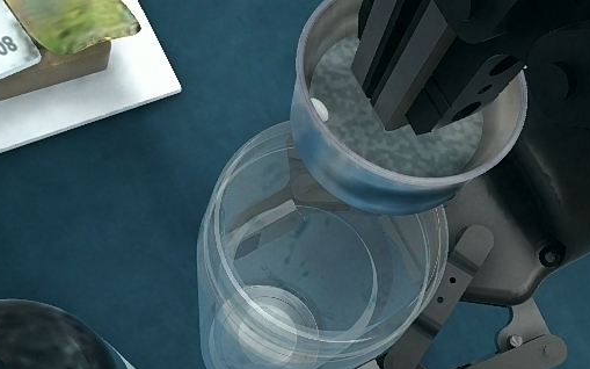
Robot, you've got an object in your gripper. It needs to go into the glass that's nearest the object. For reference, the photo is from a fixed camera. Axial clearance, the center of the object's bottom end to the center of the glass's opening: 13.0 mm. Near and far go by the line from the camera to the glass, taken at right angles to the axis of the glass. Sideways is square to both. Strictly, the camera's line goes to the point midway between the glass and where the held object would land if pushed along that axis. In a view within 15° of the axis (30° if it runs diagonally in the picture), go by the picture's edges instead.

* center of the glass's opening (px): [333, 223]
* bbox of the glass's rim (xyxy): [222, 126, 435, 331]
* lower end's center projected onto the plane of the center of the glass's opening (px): [372, 149]
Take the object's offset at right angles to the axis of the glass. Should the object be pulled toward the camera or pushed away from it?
pulled
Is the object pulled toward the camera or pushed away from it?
pushed
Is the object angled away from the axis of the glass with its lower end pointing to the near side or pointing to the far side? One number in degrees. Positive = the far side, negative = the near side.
-0.4
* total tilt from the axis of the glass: 0.4°
